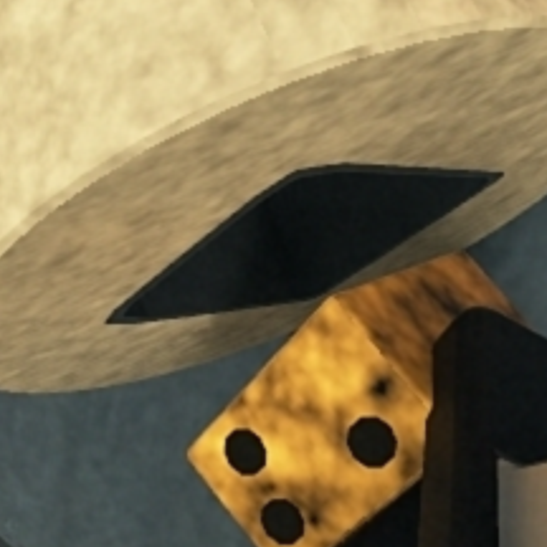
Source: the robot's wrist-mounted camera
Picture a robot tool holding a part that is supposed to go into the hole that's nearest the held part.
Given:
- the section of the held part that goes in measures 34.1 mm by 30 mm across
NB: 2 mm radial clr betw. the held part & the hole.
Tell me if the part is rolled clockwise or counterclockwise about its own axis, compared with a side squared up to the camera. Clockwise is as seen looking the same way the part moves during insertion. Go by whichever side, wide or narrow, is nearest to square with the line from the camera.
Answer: counterclockwise
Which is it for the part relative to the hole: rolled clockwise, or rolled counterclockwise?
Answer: clockwise
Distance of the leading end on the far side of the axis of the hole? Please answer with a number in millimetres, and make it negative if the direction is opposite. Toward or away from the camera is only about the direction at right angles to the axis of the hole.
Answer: -1.5
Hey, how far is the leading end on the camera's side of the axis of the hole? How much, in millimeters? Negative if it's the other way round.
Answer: 1.5
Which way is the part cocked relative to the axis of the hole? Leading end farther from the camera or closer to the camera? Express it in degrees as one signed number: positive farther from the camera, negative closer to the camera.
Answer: 1
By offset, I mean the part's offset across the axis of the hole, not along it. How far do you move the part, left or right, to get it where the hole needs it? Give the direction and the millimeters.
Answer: 2.3 mm right
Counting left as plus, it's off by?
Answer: 2.3 mm
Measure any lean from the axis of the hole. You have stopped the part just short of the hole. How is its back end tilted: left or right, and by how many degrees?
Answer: Right, 16°
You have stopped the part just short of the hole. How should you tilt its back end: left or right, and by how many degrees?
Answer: Left, 16°
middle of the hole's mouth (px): [309, 247]
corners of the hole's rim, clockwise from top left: [109, 322], [301, 170], [494, 178], [315, 296]
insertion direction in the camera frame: [-0.40, -0.88, 0.23]
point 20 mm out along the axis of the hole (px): [376, 399]
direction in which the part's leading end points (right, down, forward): [-0.64, -0.74, 0.21]
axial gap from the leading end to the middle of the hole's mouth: 12.1 mm
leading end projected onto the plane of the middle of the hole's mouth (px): [290, 251]
